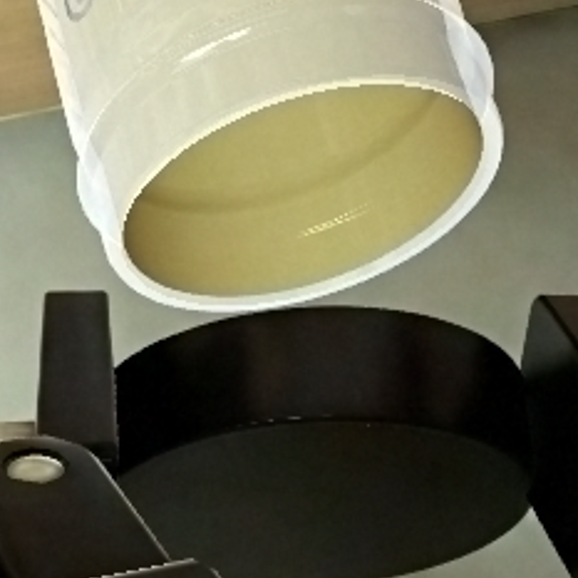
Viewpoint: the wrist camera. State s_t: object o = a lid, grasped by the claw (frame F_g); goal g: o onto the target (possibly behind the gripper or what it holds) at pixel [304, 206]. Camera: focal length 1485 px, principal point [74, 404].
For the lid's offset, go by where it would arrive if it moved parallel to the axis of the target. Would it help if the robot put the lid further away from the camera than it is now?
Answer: No

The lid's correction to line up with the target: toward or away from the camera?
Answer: Toward

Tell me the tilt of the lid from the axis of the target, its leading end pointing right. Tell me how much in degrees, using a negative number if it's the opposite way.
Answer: 11

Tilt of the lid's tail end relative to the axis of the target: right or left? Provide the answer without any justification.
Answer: Left

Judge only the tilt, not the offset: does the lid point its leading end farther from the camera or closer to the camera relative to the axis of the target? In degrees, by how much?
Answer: 4 deg farther
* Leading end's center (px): [301, 414]
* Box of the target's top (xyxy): [104, 73, 506, 313]
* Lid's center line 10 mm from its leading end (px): [307, 492]
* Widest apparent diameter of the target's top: 420 px
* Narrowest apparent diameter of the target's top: 208 px
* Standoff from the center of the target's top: 16.9 mm
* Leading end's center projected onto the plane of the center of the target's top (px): [264, 292]
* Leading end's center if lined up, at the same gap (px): [347, 337]
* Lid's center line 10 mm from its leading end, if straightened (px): [324, 491]
